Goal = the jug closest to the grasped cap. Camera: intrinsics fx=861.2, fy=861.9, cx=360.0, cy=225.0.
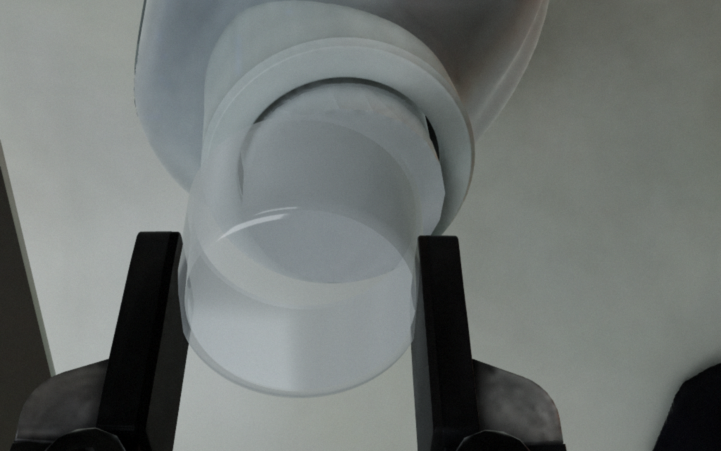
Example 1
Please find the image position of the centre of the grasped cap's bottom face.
(304, 218)
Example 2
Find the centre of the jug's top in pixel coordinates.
(344, 201)
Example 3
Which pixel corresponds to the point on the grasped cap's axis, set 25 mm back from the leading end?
(300, 305)
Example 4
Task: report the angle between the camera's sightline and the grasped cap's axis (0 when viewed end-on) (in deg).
36 degrees
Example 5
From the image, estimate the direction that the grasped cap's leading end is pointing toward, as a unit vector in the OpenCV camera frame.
[-0.02, -0.59, 0.81]
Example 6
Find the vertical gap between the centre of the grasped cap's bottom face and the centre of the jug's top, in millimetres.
3.5 mm
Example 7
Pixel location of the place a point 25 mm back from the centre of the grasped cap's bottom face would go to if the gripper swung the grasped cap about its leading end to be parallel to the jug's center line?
(309, 298)
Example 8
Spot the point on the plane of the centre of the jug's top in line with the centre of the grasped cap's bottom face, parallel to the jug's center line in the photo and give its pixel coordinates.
(304, 209)
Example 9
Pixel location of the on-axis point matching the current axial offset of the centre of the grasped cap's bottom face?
(346, 211)
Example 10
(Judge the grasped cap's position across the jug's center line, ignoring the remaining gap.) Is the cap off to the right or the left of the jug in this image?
The left
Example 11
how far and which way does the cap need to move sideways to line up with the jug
8.1 mm right
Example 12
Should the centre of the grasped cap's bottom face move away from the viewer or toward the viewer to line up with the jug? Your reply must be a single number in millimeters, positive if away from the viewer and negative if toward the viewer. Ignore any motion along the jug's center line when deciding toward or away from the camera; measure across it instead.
-0.8
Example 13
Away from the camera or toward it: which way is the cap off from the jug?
away
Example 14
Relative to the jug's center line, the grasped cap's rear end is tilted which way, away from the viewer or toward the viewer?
Away
